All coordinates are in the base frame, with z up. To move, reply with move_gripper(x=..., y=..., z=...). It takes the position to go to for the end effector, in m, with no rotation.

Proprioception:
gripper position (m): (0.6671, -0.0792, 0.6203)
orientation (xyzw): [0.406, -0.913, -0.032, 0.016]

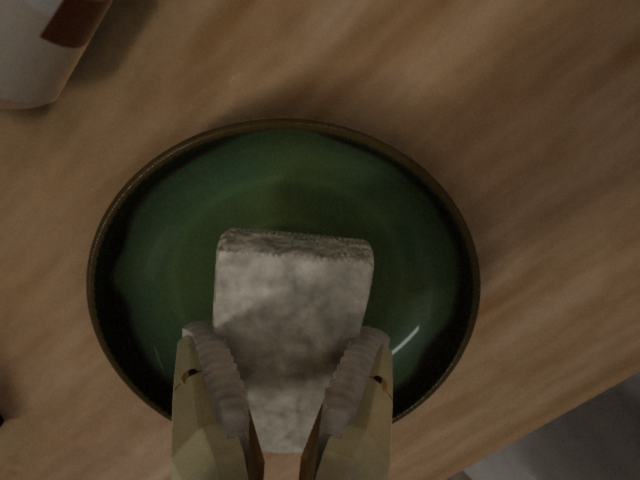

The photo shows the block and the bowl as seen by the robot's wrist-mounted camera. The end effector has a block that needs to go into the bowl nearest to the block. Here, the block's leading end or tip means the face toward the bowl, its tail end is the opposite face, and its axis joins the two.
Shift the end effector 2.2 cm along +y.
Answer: move_gripper(x=0.6671, y=-0.0572, z=0.6203)
